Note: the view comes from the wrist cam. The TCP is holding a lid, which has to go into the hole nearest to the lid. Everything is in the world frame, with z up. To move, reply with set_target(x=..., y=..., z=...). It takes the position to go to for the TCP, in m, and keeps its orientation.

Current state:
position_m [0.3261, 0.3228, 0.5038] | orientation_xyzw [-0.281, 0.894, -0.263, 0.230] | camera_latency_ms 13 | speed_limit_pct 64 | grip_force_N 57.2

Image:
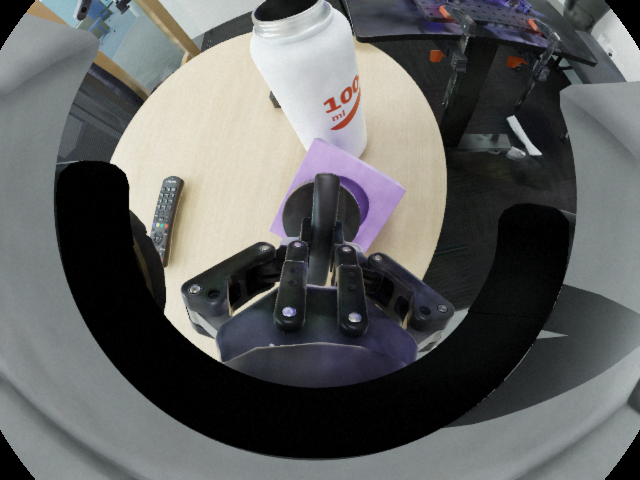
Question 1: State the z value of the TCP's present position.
0.5038
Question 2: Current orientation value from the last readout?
[-0.281, 0.894, -0.263, 0.230]
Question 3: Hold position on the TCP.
set_target(x=0.3261, y=0.3228, z=0.5038)
